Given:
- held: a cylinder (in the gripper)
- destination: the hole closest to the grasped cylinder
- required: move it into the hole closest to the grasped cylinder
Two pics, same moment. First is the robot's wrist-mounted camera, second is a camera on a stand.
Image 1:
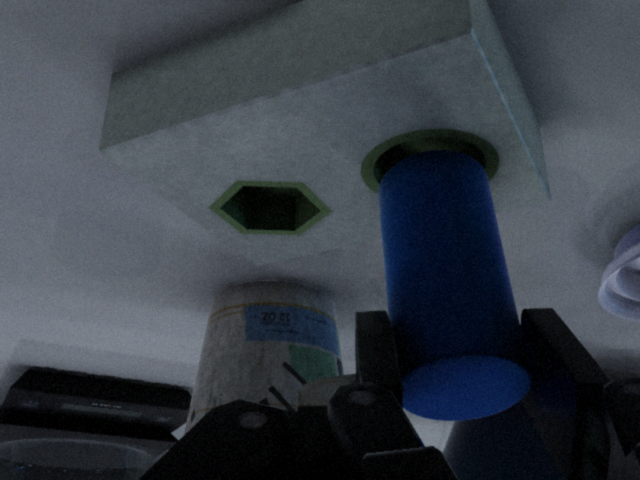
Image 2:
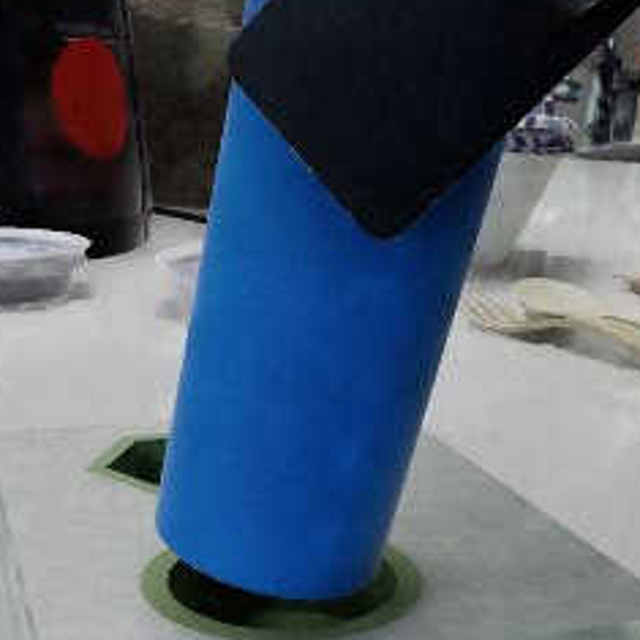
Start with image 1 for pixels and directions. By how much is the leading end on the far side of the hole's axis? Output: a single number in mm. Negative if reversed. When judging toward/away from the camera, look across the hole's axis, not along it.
1.9

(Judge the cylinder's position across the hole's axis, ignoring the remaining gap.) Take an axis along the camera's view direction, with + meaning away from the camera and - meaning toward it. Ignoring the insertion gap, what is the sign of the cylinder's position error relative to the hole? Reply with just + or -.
+

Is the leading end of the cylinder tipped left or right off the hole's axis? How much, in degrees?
3° left

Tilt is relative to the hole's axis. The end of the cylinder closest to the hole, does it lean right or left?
It leans left.

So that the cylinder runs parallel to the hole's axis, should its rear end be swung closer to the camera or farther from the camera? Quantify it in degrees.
13° farther

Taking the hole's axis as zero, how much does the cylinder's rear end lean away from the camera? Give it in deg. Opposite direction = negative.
-13

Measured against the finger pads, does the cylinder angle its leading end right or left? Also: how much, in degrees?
0°
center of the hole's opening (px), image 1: (429, 169)
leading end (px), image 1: (432, 189)
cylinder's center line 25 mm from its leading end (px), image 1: (444, 261)
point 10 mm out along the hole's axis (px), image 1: (431, 201)
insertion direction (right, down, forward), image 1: [0.01, -0.89, 0.46]
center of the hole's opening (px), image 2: (283, 576)
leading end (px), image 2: (268, 541)
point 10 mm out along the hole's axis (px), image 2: (283, 505)
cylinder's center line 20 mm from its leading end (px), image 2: (304, 395)
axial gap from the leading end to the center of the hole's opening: 5.3 mm
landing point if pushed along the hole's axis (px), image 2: (268, 578)
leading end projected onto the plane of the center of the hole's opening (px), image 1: (431, 172)
